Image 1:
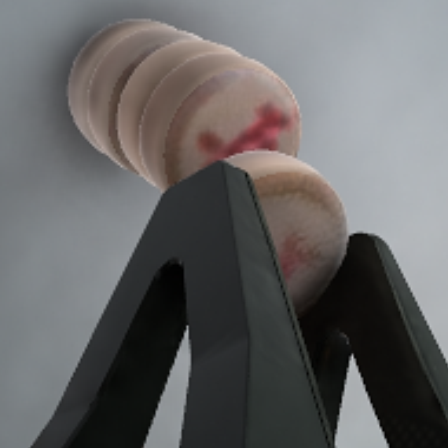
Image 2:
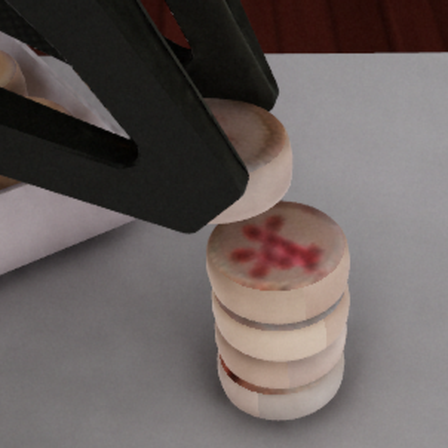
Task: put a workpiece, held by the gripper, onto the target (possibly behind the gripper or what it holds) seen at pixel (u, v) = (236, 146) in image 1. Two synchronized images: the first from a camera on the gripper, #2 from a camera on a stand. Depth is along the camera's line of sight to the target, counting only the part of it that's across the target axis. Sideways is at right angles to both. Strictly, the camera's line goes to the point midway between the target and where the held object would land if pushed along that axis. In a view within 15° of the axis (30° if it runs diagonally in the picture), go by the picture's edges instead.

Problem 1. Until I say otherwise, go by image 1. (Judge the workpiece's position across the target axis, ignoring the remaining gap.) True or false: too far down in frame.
True
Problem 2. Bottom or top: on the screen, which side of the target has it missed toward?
bottom
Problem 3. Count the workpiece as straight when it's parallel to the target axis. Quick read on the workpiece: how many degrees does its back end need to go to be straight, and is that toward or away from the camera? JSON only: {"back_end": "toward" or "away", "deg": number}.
{"back_end": "away", "deg": 3}
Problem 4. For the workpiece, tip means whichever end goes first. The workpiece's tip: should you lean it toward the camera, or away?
toward
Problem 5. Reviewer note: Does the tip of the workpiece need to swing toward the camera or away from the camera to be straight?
The tip needs to swing 3° toward the camera.
